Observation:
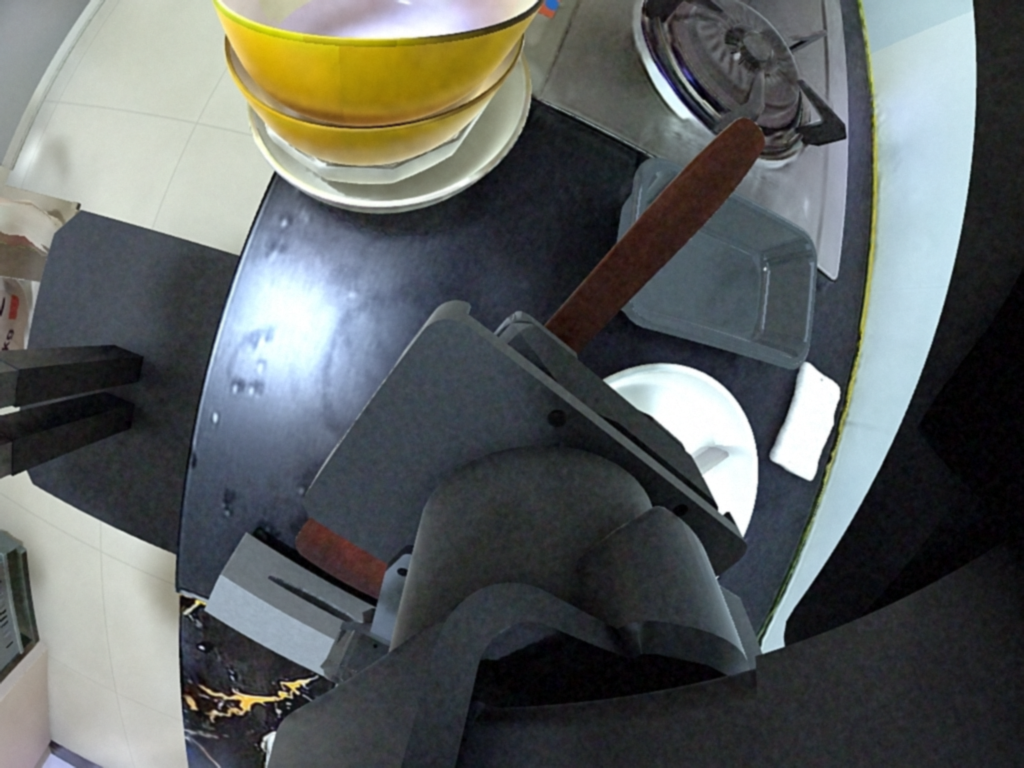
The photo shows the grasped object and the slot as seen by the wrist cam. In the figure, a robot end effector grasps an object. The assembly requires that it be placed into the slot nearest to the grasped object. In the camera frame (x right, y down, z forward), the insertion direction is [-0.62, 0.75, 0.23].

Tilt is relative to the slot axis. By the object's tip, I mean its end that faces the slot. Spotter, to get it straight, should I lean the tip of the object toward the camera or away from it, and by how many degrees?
Toward the camera, 6°

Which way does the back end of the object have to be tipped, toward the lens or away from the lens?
Away from the lens

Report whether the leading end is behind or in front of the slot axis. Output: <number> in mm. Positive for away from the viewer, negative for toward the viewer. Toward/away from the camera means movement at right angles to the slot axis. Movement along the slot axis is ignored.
8.8

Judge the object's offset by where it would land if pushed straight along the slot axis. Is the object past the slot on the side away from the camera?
Yes
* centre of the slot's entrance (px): (323, 604)
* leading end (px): (339, 579)
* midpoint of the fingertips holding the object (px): (530, 369)
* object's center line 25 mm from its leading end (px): (356, 561)
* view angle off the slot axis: 40°
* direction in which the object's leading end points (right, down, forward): [-0.64, 0.69, 0.33]
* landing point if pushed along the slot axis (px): (327, 594)
